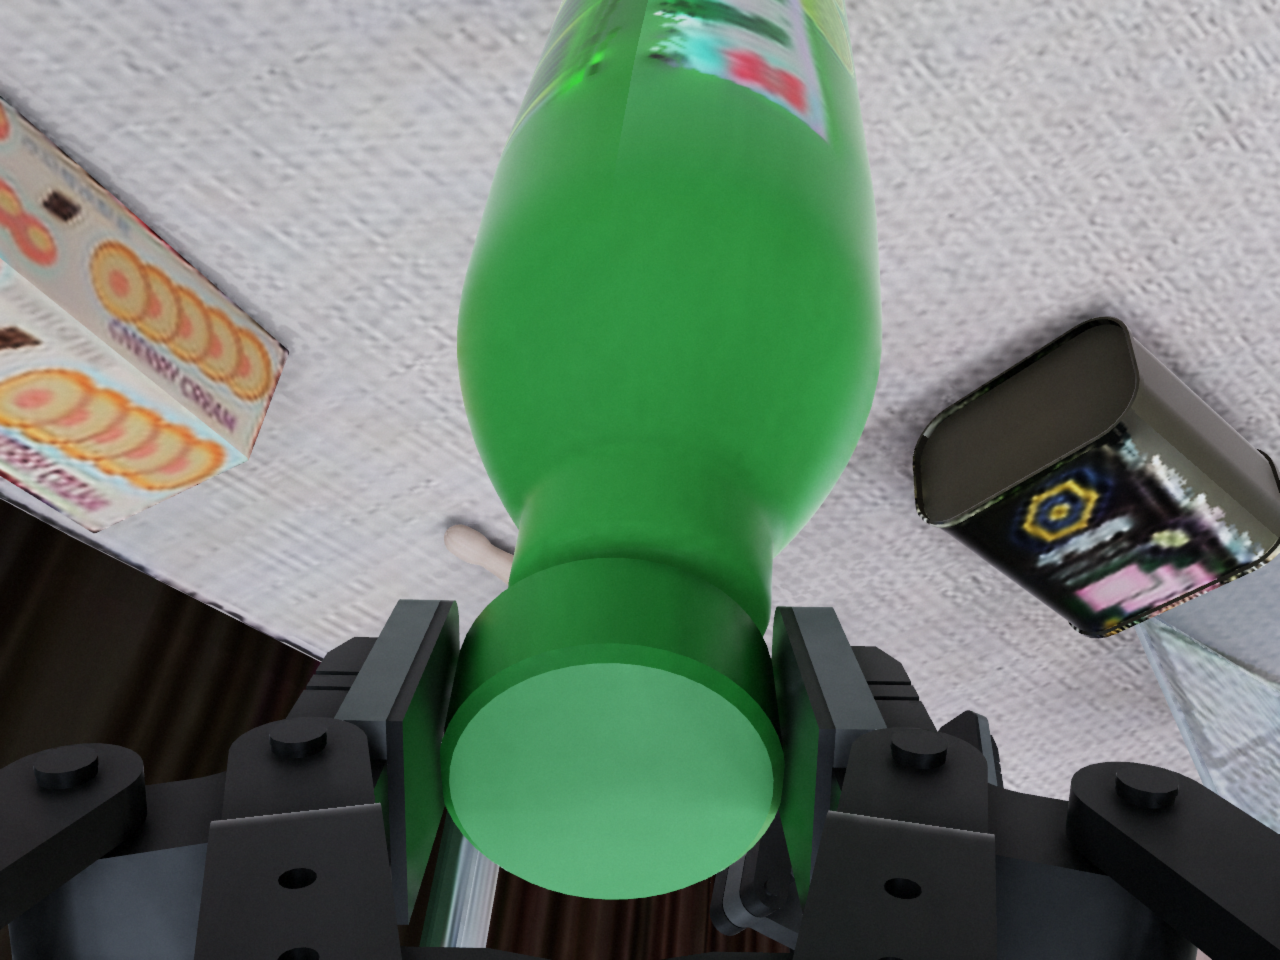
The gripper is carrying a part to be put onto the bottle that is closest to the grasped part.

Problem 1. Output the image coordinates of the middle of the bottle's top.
x=637, y=619
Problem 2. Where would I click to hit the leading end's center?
x=614, y=688
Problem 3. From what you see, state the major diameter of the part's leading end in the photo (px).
318
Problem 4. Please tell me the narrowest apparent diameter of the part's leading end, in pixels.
244
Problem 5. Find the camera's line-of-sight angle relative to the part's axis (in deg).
41
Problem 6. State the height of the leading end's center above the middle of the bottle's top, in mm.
8
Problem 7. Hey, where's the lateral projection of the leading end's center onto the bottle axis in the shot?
x=631, y=671
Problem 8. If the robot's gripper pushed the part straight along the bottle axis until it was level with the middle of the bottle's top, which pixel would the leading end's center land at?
x=621, y=637
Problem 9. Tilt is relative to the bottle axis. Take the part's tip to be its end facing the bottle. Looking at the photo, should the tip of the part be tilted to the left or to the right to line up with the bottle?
To the right.
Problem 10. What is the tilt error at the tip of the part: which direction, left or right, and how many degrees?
Left, 3°
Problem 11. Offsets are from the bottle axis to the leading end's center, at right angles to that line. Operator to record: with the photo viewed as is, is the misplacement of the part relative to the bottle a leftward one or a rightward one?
Leftward
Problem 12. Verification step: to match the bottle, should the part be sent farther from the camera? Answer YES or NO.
NO
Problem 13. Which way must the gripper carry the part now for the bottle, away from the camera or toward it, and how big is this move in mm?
Toward the camera, 4 mm.
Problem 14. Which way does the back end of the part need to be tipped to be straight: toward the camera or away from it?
The back end needs to be tipped away from the camera.
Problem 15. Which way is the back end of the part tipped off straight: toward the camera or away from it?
The back end is tipped toward the camera.
